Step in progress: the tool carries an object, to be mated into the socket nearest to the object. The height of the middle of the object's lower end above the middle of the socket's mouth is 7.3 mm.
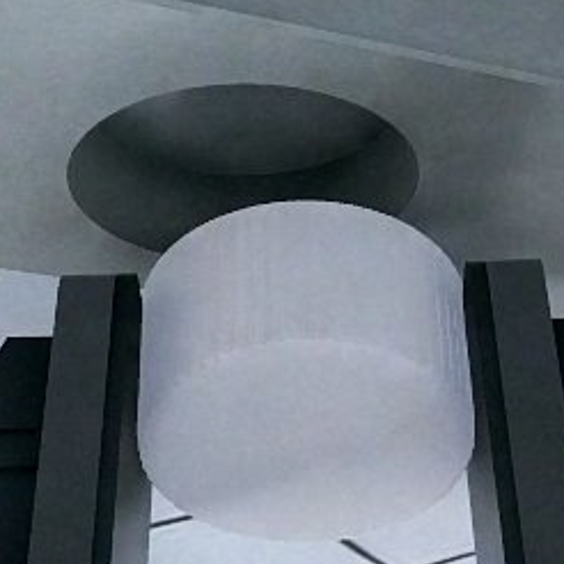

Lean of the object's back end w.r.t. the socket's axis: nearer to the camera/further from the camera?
nearer

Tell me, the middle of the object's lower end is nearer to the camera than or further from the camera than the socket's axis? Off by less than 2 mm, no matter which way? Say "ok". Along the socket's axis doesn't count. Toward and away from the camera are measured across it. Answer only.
further

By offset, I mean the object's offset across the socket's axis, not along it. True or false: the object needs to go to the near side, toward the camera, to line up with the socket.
True

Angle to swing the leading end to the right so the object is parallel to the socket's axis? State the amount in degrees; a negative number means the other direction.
0

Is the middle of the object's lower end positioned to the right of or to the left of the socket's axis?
right

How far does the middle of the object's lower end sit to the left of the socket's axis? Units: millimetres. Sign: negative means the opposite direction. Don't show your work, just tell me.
-5
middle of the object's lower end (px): (303, 313)
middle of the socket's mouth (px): (243, 181)
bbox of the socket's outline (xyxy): [66, 84, 419, 263]
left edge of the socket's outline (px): (67, 184)
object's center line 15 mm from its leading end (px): (305, 437)
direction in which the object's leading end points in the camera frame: [-0.02, -0.76, 0.65]
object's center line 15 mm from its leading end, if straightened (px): (307, 458)
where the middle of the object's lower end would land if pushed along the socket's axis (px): (301, 246)
